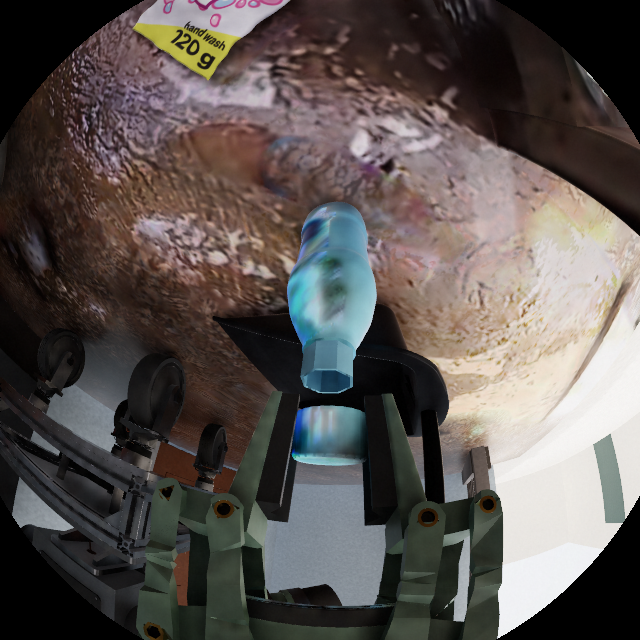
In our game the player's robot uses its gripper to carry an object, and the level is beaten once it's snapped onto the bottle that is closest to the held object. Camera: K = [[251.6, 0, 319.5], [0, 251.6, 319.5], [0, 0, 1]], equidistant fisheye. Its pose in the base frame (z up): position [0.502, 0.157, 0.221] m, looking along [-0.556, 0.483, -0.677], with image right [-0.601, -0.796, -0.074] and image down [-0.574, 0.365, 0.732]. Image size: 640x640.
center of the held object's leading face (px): (331, 417)
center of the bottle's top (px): (327, 382)
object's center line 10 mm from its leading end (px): (330, 439)
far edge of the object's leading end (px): (330, 426)
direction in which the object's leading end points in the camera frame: [0.05, -0.77, 0.63]
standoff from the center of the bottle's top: 20 mm
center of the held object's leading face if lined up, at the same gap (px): (324, 419)
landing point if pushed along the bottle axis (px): (333, 378)
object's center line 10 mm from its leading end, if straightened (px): (329, 439)
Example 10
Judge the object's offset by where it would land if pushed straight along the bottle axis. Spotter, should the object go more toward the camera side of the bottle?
No
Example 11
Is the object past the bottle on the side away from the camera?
No
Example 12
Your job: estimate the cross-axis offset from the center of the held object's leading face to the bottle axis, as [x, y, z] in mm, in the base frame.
[-1.0, 4.3, 0.0]
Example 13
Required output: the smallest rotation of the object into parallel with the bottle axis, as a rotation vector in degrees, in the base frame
[1, 4, 0]
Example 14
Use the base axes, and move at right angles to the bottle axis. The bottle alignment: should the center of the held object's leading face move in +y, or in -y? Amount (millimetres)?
+y, 4 mm
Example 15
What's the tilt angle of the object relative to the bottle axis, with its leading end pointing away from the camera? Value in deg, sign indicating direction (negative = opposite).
-4
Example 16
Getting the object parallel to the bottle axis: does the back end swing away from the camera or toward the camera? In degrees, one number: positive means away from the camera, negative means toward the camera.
-4
